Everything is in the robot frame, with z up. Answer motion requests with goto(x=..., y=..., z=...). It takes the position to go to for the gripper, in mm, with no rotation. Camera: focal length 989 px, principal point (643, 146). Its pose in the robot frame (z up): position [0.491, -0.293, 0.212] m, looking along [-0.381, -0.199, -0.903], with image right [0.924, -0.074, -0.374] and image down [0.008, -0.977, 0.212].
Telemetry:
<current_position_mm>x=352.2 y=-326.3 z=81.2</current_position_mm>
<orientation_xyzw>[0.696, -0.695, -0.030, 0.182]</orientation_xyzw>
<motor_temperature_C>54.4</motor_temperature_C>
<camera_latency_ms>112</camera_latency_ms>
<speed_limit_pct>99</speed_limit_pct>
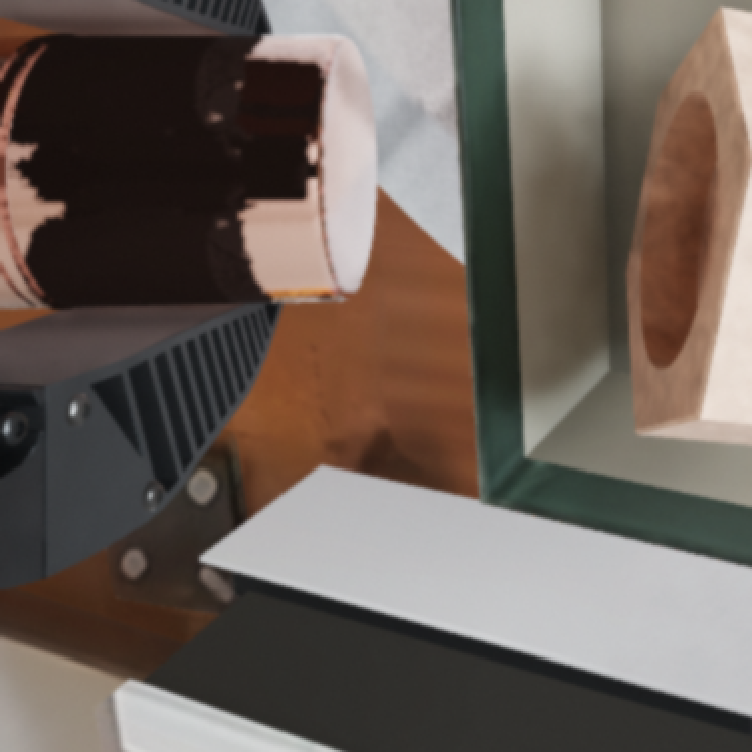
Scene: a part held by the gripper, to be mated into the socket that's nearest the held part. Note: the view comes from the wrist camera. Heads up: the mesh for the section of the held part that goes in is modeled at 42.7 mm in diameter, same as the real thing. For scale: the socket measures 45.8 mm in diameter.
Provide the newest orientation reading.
[0.696, -0.695, -0.030, 0.182]
